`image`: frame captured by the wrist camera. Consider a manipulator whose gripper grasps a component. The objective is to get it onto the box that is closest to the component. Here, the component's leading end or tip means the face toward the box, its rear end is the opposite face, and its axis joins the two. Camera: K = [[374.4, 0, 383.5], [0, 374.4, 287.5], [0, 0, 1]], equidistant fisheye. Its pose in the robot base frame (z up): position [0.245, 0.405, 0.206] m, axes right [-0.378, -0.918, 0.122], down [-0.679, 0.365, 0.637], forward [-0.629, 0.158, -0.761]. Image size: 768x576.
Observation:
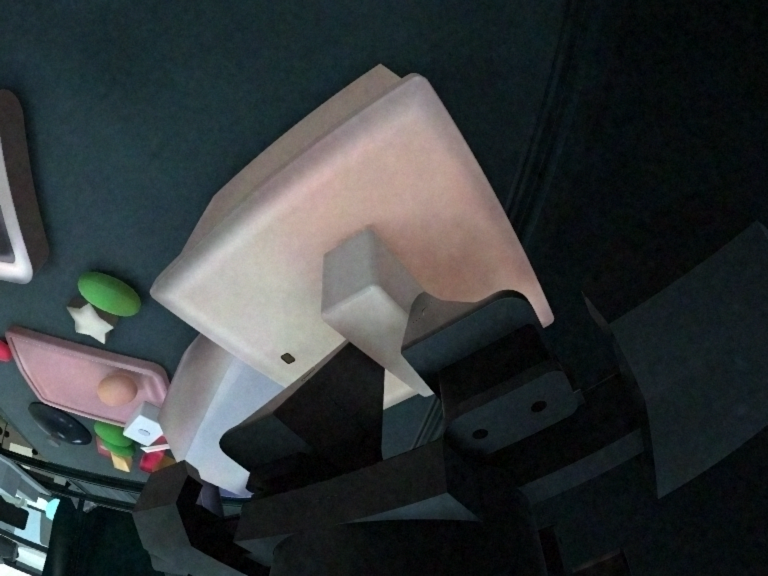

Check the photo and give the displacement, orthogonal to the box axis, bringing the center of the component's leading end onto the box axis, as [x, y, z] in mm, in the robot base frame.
[-10.1, 15.1, 0.0]
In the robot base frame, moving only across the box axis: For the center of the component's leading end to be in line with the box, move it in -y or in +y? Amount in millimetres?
+y, 15 mm
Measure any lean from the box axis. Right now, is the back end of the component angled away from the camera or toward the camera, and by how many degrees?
Away from the camera, 2 degrees
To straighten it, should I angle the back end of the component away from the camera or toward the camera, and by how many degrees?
Toward the camera, 2 degrees
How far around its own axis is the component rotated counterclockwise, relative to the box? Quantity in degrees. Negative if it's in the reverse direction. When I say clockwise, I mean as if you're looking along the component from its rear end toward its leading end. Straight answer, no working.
0
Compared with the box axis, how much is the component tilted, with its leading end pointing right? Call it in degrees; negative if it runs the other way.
0
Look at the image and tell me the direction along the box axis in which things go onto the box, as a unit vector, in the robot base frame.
[0.00, 0.00, -1.00]
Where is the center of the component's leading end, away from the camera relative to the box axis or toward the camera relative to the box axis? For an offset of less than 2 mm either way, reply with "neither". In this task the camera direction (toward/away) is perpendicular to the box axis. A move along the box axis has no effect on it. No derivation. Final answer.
Toward
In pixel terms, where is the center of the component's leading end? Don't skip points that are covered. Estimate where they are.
[394, 293]
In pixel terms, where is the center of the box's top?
[370, 311]
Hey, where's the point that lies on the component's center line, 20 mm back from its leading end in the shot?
[401, 326]
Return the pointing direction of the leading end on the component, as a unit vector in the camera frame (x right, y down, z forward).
[-0.13, -0.66, 0.74]
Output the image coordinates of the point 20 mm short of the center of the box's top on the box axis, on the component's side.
[375, 343]
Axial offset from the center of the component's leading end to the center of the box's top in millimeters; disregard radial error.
6 mm
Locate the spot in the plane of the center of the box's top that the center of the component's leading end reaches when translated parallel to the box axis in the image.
[392, 285]
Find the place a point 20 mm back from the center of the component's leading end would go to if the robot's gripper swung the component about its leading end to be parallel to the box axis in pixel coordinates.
[401, 325]
